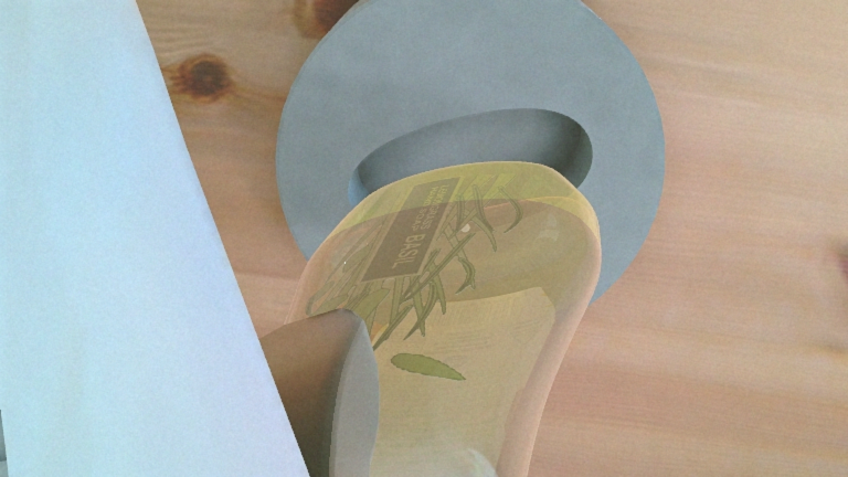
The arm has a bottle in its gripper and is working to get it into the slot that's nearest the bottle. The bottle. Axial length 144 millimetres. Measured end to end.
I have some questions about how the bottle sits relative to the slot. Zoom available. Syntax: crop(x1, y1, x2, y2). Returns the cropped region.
crop(180, 7, 650, 477)
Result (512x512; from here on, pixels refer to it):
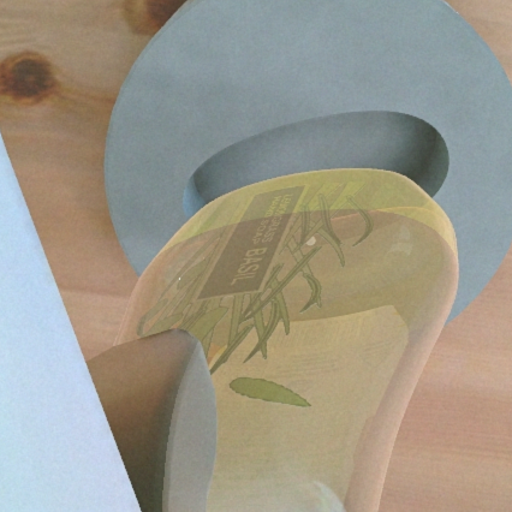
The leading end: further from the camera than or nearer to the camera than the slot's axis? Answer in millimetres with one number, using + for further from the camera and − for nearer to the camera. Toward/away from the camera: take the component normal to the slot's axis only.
+4.4
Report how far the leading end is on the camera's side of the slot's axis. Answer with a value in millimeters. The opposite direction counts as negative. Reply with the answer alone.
-4.4
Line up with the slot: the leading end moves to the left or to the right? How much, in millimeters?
right, 1.0 mm
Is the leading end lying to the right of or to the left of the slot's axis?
left
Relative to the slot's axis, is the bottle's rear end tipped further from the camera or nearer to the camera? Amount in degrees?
further, 3°
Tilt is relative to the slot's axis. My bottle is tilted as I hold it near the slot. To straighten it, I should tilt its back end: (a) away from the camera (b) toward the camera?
b
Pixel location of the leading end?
(311, 236)
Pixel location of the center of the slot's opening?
(314, 183)
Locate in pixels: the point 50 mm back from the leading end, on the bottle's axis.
(271, 332)
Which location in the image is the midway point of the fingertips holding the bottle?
(194, 465)
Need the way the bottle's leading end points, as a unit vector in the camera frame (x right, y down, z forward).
[0.21, -0.42, 0.88]
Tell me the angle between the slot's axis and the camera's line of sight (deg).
18°
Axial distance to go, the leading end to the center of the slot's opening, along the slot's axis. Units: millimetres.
29.9 mm
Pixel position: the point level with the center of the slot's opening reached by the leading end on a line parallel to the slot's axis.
(311, 198)
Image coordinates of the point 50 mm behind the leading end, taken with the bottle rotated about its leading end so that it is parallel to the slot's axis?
(313, 324)
